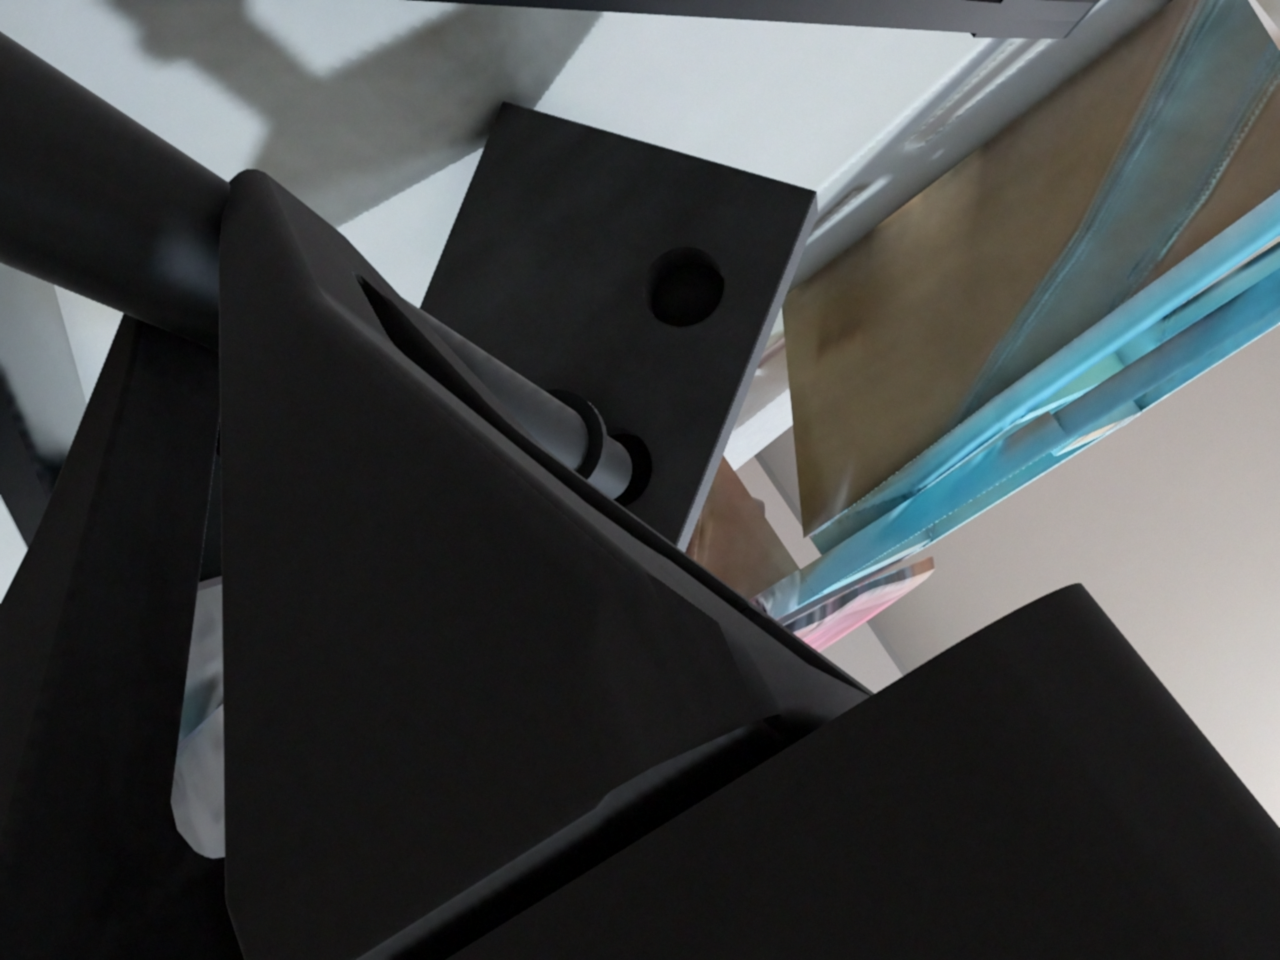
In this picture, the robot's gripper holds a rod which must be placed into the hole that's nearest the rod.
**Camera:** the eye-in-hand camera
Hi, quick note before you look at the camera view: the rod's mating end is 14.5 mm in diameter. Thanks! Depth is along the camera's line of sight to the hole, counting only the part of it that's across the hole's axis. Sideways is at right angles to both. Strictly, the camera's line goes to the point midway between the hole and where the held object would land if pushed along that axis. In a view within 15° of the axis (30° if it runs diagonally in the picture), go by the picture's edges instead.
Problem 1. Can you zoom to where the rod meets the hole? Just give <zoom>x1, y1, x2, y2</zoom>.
<zoom>490, 360, 700, 570</zoom>
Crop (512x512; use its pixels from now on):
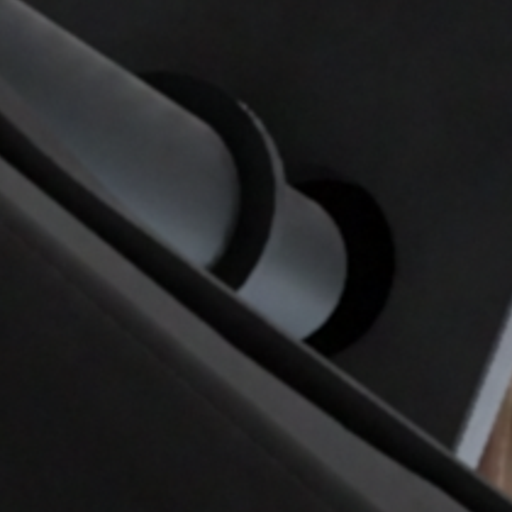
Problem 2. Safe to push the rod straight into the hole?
Not yet. Tilt the rod's tail end 6° to the near side, pivoting on its leading end. Then slide it straight in.
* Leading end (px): (270, 268)
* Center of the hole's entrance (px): (295, 262)
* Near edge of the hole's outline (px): (384, 306)
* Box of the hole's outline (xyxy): [198, 162, 394, 363]
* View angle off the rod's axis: 22°
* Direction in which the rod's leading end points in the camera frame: [0.29, 0.16, 0.94]
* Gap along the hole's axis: 5.8 mm
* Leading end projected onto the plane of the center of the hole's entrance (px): (286, 276)
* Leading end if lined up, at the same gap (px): (280, 254)
